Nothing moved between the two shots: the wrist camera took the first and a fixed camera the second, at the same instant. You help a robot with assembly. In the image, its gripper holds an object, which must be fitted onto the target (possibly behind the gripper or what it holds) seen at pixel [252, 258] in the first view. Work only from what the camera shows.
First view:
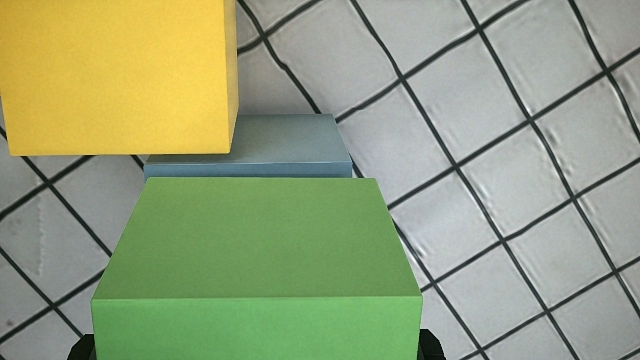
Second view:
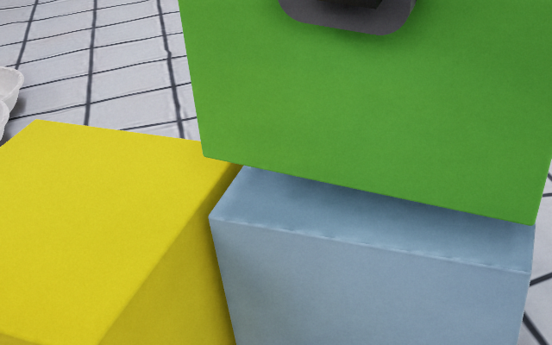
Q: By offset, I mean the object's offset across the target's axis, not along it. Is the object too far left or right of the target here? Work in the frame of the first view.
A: right

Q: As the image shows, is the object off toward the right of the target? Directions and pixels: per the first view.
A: Yes

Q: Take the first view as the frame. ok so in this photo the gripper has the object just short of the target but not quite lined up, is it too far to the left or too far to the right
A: too far to the right

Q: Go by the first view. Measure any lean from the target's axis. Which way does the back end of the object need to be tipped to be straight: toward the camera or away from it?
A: The back end needs to be tipped toward the camera.

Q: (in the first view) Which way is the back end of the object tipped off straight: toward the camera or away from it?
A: The back end is tipped away from the camera.

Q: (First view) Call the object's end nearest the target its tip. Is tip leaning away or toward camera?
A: toward
